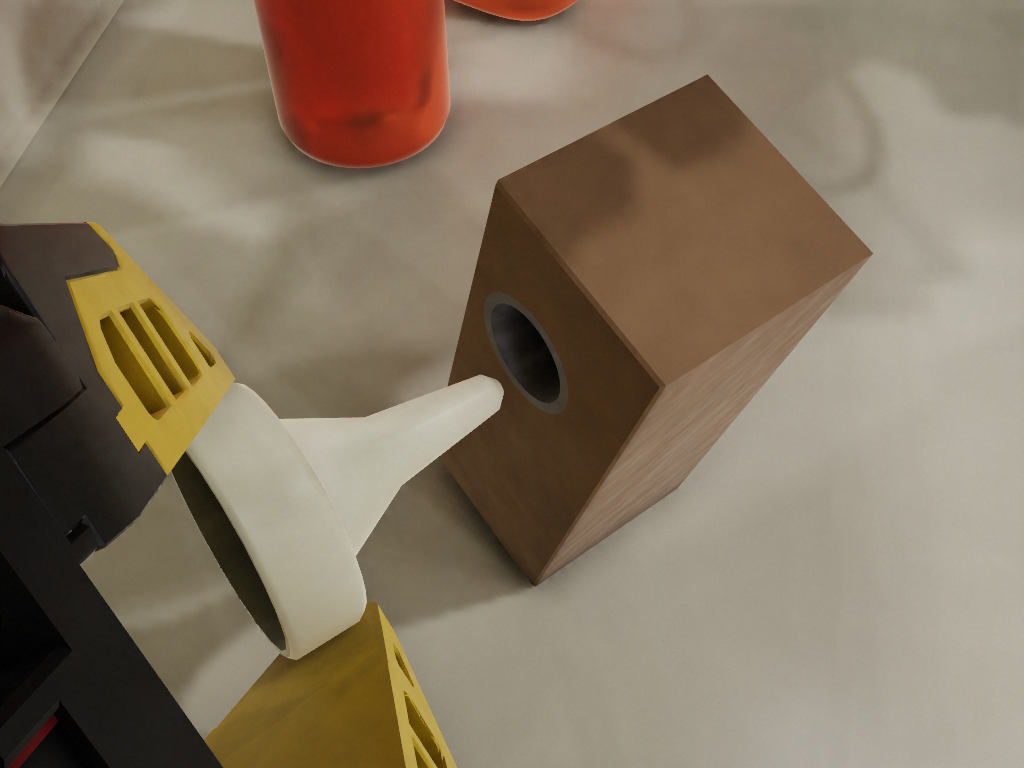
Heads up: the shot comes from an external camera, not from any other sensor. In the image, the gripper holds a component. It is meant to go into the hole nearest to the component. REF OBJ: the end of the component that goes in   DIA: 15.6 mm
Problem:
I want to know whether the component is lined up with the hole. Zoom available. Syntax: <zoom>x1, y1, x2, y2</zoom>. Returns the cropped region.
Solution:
<zoom>190, 180, 710, 700</zoom>
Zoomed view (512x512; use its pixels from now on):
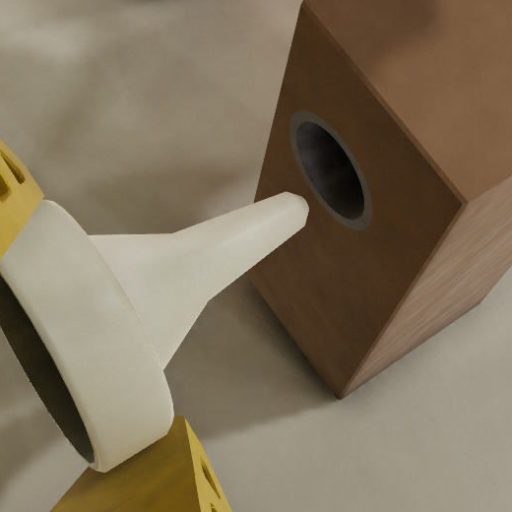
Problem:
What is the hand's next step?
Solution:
Move the component 3 mm toward the top of the picture and 3 mm further from the camera. Then guide it straight in.
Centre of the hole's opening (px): [329, 171]
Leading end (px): [303, 203]
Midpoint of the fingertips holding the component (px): [80, 322]
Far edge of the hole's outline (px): [311, 182]
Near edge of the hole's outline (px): [349, 159]
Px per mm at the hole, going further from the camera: 2.3
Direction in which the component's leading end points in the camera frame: [0.80, -0.45, 0.40]
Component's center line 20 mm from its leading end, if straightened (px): [201, 264]
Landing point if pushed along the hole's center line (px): [343, 180]
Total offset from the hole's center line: 4 mm
